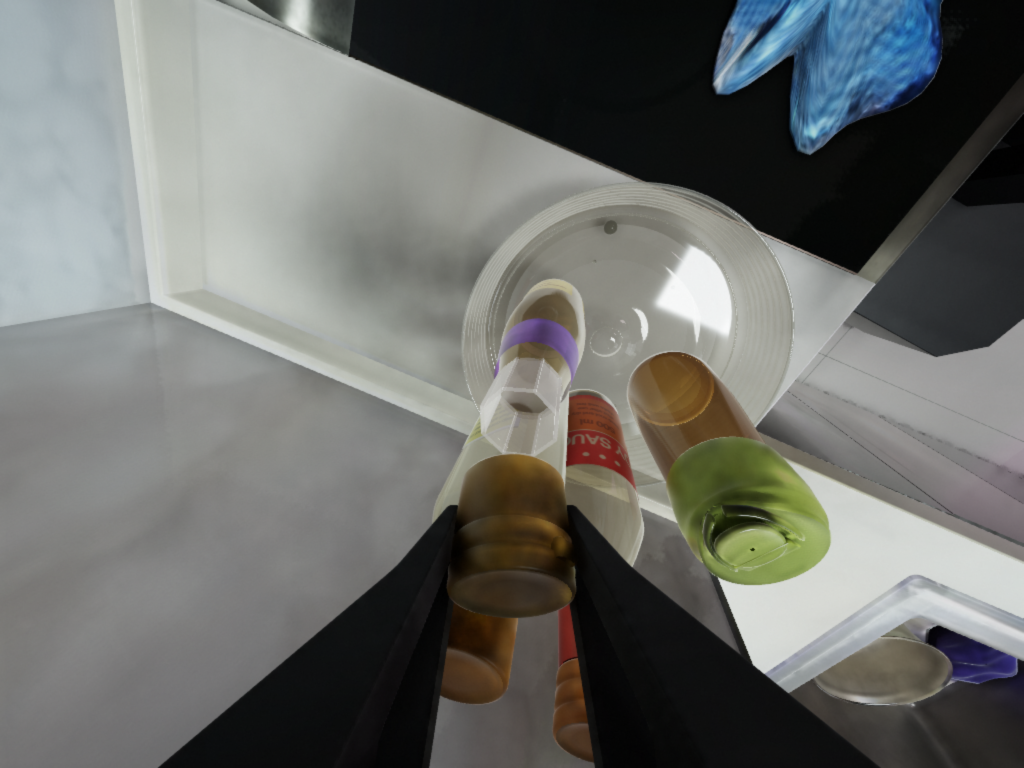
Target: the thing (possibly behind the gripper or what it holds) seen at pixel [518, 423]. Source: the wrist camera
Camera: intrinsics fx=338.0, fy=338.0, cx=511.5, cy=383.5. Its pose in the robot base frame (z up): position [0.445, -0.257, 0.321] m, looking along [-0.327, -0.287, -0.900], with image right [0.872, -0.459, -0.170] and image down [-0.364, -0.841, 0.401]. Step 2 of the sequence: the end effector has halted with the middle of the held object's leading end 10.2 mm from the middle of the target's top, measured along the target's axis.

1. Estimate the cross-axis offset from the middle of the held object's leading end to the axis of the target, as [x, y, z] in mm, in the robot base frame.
[8.6, 16.0, 0.0]
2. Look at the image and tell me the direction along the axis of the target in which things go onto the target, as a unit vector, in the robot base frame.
[0.00, 0.00, -1.00]
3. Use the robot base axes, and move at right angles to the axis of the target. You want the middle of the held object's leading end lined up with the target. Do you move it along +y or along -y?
+y
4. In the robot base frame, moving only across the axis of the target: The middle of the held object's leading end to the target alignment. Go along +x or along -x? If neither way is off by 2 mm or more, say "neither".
+x
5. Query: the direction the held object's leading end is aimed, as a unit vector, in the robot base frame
[-0.02, 0.28, -0.96]
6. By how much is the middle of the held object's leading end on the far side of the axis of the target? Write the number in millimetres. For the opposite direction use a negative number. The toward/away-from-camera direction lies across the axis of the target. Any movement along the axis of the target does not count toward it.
17.7
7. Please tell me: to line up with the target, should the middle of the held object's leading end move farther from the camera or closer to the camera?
Closer
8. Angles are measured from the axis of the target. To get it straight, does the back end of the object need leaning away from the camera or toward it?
Toward the camera
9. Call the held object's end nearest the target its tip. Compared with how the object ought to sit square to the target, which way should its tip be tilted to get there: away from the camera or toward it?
Away from the camera
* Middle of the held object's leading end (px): [512, 486]
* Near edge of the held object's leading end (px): [524, 453]
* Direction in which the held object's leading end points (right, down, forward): [0.01, -0.61, 0.79]
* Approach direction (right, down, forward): [0.17, -0.40, 0.90]
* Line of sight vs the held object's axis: 55°
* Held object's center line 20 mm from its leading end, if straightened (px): [500, 534]
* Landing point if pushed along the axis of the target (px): [517, 467]
